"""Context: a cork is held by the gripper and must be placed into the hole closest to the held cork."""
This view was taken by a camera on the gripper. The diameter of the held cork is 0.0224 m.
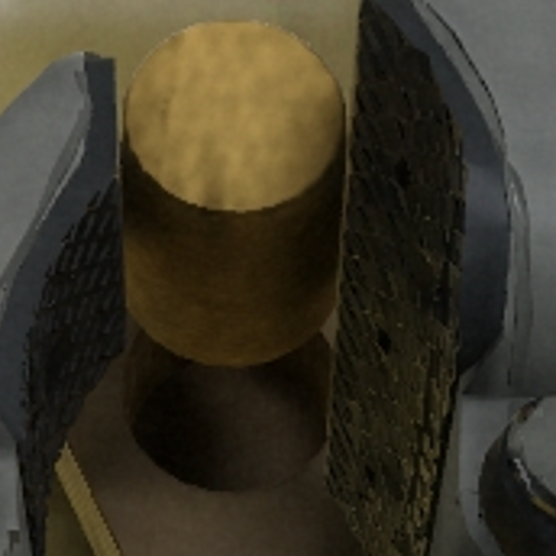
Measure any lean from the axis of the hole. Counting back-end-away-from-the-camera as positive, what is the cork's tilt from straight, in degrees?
-6 degrees

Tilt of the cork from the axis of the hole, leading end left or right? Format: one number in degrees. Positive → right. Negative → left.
0

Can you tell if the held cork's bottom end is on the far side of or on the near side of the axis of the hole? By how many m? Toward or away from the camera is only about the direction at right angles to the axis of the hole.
0.0037 m to the far side

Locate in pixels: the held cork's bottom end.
[230, 256]

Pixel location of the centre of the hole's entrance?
[230, 385]

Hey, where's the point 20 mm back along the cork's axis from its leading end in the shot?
[232, 166]

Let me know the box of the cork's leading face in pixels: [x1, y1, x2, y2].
[113, 151, 346, 369]

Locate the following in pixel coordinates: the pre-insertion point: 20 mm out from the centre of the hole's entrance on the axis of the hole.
[231, 298]

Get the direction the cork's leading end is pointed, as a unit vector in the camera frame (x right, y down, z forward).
[0.02, 0.50, 0.86]

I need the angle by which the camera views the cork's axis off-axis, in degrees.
22

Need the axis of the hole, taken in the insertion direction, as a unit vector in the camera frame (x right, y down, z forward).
[0.02, 0.59, 0.80]

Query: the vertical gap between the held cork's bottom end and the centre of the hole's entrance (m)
0.0216

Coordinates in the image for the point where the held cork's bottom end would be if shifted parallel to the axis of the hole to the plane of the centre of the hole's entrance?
[229, 353]
